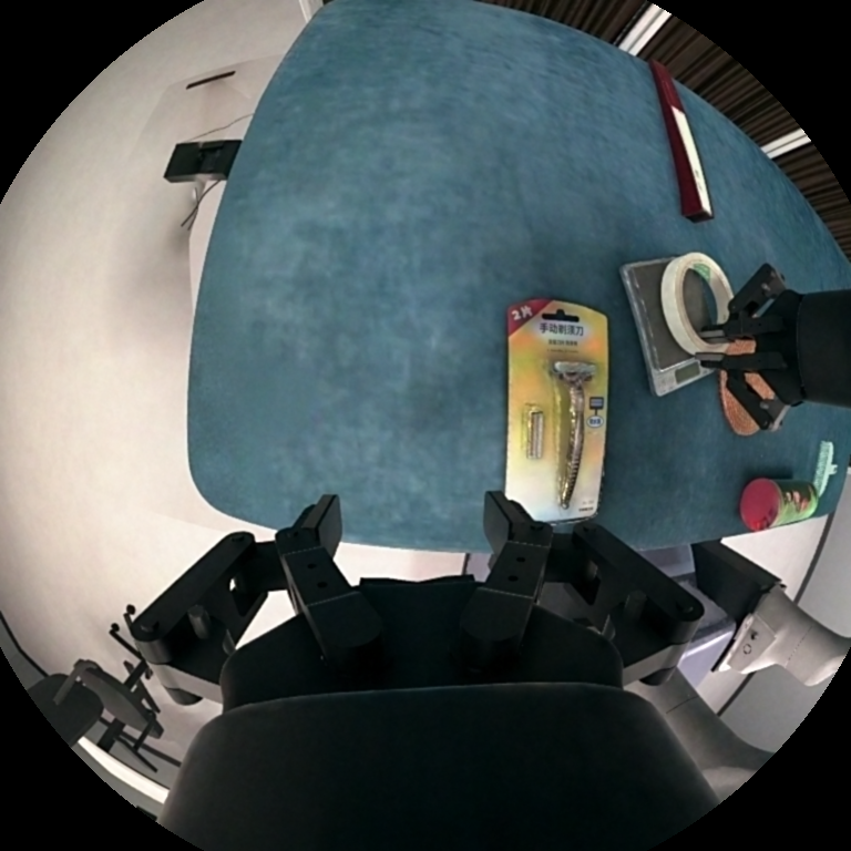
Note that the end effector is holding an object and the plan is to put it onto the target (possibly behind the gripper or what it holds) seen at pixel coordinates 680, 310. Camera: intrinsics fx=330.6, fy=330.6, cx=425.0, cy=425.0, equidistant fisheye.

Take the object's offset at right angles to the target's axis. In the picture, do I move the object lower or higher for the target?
Move it lower in the picture.
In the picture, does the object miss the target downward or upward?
It misses upward in the picture.
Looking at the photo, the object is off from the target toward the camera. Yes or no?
No
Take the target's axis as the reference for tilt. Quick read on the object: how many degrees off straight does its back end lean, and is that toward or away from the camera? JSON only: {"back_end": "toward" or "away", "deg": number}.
{"back_end": "toward", "deg": 3}
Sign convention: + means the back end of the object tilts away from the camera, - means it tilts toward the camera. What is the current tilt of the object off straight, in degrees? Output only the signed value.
-3
